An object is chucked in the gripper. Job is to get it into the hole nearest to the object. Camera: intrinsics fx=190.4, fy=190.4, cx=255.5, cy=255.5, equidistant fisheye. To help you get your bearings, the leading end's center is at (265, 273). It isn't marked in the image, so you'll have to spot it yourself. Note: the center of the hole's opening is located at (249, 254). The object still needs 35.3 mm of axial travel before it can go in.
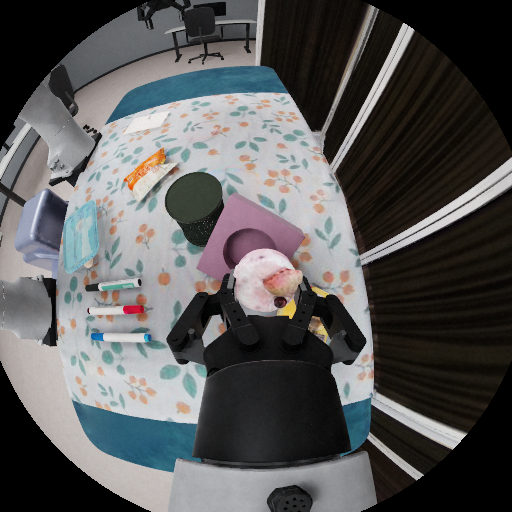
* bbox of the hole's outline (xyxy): [223, 228, 277, 277]
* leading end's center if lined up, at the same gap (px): (246, 268)
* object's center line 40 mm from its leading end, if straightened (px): (264, 295)
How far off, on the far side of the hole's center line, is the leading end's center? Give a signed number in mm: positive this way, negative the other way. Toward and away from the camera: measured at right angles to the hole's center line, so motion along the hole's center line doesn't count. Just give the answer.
4
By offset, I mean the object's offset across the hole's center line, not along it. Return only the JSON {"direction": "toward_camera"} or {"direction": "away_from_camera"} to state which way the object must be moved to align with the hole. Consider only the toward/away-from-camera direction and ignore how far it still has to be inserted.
{"direction": "toward_camera"}
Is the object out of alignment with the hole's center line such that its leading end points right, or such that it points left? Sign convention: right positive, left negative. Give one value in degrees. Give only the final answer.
-1
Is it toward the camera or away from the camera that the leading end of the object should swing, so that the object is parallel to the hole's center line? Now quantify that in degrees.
away, 2°
